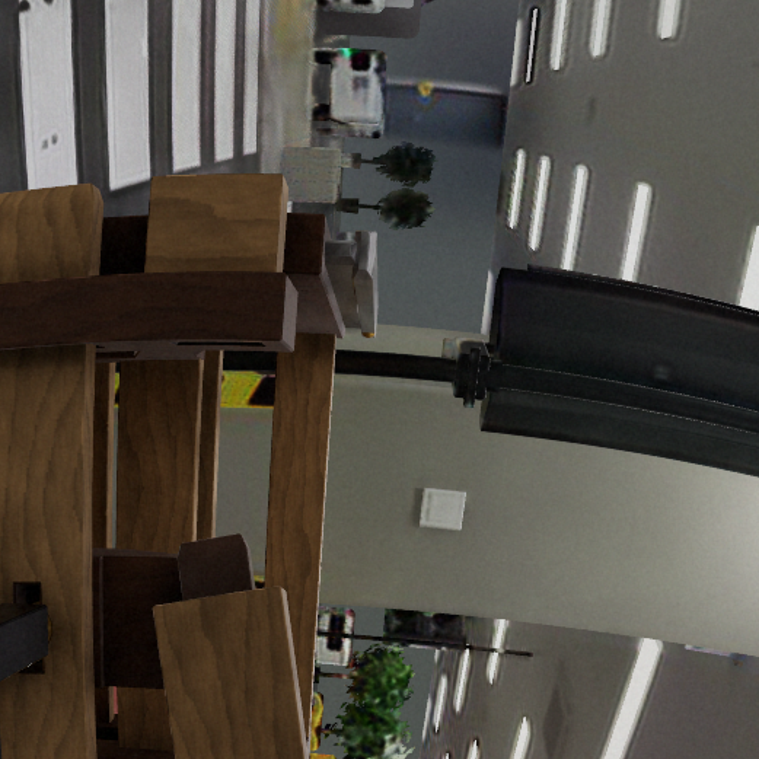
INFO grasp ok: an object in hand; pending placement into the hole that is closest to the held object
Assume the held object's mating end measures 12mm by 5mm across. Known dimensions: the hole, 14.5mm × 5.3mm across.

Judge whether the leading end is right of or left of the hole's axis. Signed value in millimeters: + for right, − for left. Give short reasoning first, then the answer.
Leading end at (211, 539), hole at (217, 343)
Gap along the axis ≈ 34.5 mm
Pushed straight in, it lands at (221, 341)
Its miss has a component of 3.5 px right
Scale that way ≈ 6.01 px/mm
Offset = 3.5 / 6.01 = 0.6 mm
Final answer: 0.6

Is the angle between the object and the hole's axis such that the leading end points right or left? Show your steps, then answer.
Leading end at (211, 539)
30 mm back along its center line: (235, 709)
If it were straight, that would be at (207, 703)
The difference has a component of 27.6 px right
At about 5.64 px/mm, that's 27.6 / 5.64 = 4.9 mm
Its tail end leans asin(4.9 / 30) = 9° that way, so its leading end points left
Final answer: left

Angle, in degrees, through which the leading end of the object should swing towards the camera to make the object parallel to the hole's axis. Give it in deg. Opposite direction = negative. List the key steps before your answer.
If it were straight, the object would be seen about 97° from end-on
It's seen about 82° from end-on
Its tail end leans 97 - 82 = 15° closer to the camera, so its leading end points farther from the camera
Final answer: 15

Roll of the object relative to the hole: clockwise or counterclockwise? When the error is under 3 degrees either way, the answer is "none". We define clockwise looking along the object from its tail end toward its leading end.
none

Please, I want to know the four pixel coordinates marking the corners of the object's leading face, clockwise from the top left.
(177, 543), (242, 532), (246, 535), (182, 546)

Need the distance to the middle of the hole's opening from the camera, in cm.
15.6 cm

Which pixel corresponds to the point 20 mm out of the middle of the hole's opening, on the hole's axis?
(211, 455)

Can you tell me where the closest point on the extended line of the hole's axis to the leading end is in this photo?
(208, 535)
